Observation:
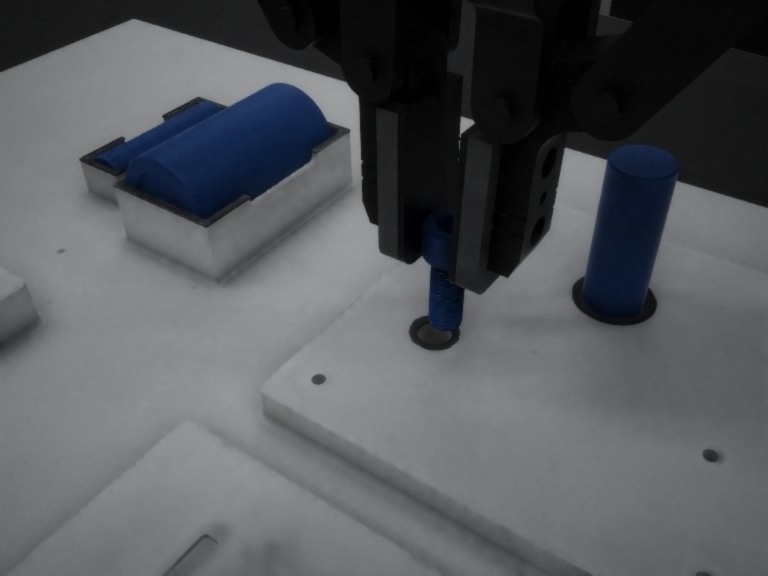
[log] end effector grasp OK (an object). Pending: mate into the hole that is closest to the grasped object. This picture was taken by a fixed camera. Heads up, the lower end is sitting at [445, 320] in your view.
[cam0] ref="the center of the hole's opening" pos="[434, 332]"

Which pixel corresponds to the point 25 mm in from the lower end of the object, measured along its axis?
[449, 236]
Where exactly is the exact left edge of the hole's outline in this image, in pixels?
[416, 331]
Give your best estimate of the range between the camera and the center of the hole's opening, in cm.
19.8 cm
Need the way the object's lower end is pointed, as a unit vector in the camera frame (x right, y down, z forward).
[0.01, 0.76, 0.65]
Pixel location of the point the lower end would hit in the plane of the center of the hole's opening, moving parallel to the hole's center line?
[444, 343]
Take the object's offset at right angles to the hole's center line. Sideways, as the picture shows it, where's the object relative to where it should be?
Too far right
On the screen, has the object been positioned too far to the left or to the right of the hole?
It has been positioned too far to the right.
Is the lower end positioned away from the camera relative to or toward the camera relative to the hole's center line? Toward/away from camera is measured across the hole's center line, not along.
Toward
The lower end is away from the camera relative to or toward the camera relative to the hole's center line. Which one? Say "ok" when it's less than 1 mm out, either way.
Toward
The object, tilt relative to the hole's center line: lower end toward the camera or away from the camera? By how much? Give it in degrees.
Away, 1°
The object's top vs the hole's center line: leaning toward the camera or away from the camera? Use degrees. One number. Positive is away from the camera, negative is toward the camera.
-1
